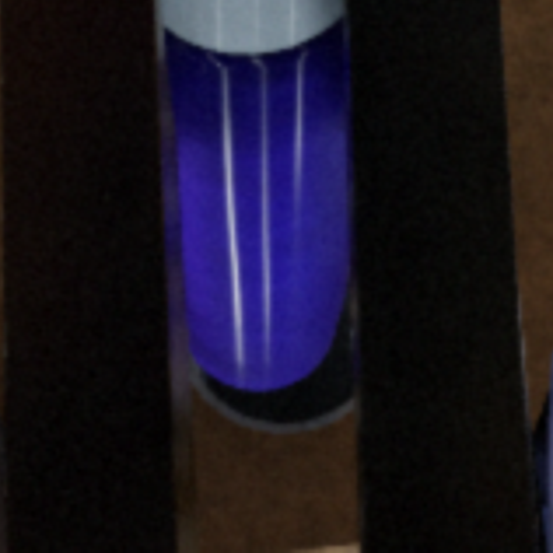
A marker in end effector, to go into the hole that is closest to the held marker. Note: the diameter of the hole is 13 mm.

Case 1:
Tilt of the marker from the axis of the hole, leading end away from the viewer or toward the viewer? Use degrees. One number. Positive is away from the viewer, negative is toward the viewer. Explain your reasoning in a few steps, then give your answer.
Leading end at (259, 318)
30 mm back along its center line: (252, 82)
If it were straight, that would be at (245, 108)
The difference has a component of 25.7 px away from the viewer
At about 17.25 px/mm, that's 25.7 / 17.25 = 1.5 mm
Its tail end leans asin(1.5 / 30) = 3° that way, so its leading end points toward the viewer
Final answer: -3
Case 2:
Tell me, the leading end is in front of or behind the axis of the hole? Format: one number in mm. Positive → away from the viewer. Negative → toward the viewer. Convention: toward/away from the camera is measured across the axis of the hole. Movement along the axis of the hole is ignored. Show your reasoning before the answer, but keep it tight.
Leading end at (259, 318), hole at (284, 329)
Gap along the axis ≈ 17.5 mm
Pushed straight in, it lands at (265, 415)
Its miss has a component of 84.8 px toward the viewer
Scale that way ≈ 14.35 px/mm
Offset = 84.8 / 14.35 = 5.9 mm
Final answer: -5.9
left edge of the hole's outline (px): (187, 335)
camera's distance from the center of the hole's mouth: 20.4 cm
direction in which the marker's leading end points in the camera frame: [0.01, 0.56, 0.83]
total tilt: 3°
